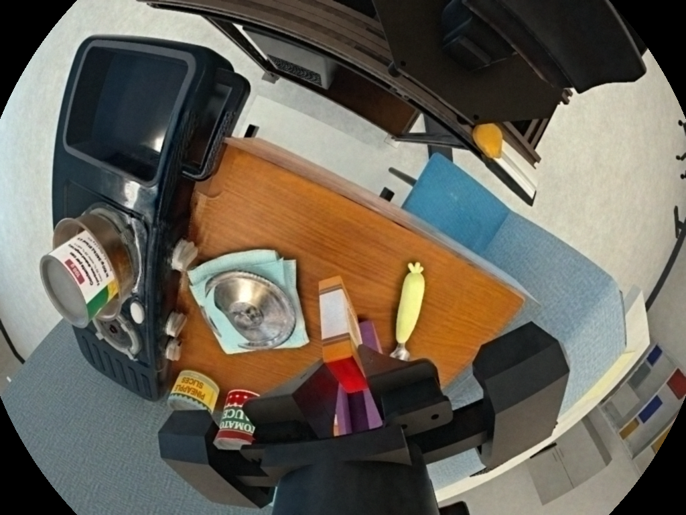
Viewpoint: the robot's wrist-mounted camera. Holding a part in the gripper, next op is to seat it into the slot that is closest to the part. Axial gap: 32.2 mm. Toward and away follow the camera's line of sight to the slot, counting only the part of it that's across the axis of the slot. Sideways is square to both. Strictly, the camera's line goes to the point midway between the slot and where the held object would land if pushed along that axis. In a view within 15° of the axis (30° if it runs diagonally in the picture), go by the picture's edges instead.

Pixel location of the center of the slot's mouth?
[352, 397]
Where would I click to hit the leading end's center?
[352, 350]
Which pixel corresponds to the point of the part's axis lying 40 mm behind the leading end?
[336, 320]
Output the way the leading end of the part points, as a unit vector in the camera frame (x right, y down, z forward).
[0.30, 0.77, 0.57]
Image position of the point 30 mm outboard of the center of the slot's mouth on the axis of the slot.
[342, 385]
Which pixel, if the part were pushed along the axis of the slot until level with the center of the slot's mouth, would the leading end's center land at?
[361, 367]
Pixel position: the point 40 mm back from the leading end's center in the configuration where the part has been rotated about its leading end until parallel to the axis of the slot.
[337, 322]
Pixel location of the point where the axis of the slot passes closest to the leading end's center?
[342, 384]
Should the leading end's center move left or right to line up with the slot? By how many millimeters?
left, 20.4 mm
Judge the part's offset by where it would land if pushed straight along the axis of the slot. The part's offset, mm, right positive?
20.4 mm
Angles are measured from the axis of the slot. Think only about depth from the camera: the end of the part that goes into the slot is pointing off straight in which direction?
Toward the camera
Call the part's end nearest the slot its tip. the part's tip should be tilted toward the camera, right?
no
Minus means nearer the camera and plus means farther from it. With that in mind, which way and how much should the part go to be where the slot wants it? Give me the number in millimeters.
-20.2 mm
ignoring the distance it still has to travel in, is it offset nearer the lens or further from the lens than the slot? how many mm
further from the lens, 20.2 mm
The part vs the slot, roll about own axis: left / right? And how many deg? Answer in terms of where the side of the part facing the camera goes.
right, 1°
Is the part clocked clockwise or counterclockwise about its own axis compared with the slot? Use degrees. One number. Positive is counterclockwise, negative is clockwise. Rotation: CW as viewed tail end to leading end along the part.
1
